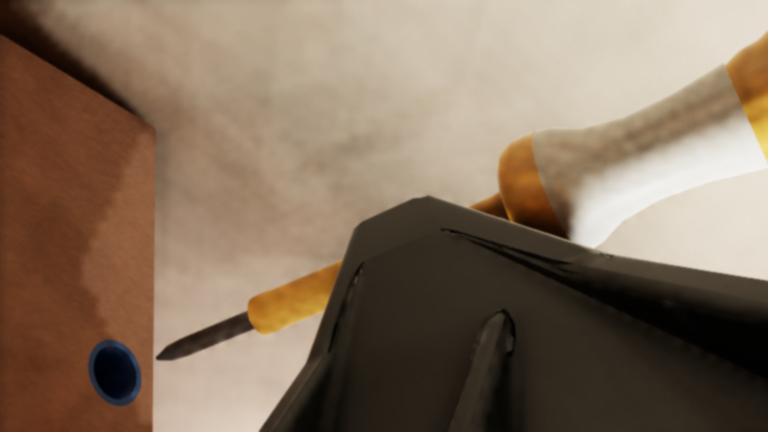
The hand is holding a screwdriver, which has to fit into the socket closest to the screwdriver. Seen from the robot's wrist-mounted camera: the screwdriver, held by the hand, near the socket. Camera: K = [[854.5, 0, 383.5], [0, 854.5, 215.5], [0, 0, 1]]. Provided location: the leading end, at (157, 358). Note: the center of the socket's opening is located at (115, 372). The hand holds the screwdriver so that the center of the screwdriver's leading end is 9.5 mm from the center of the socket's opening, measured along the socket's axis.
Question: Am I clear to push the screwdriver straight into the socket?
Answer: Yes. It's lined up and straight, so slide it straight in.
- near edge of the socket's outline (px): (96, 380)
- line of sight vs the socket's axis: 46 degrees
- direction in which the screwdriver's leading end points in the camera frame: [-0.83, 0.37, 0.41]
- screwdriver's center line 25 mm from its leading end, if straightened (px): (282, 306)
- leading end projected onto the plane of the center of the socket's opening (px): (114, 376)
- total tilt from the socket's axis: 0 degrees
